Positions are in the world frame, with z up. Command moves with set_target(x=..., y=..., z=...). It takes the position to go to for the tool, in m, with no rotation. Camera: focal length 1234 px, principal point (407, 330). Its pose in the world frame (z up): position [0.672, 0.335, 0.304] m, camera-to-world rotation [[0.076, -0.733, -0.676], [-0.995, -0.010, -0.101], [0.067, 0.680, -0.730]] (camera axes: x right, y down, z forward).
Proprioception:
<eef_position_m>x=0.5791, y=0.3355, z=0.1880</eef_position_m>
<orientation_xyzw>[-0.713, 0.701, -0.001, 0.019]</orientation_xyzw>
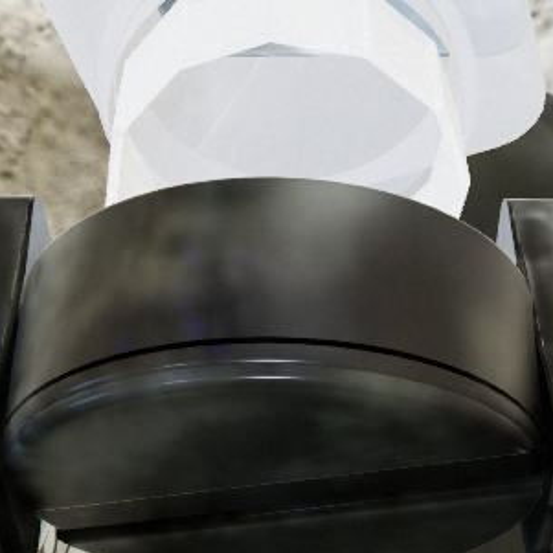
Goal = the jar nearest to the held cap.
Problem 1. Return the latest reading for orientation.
[-0.713, 0.701, -0.001, 0.019]
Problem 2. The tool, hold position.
set_target(x=0.5791, y=0.3355, z=0.1880)
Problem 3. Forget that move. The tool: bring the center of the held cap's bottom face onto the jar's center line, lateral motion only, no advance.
set_target(x=0.5718, y=0.3349, z=0.1880)
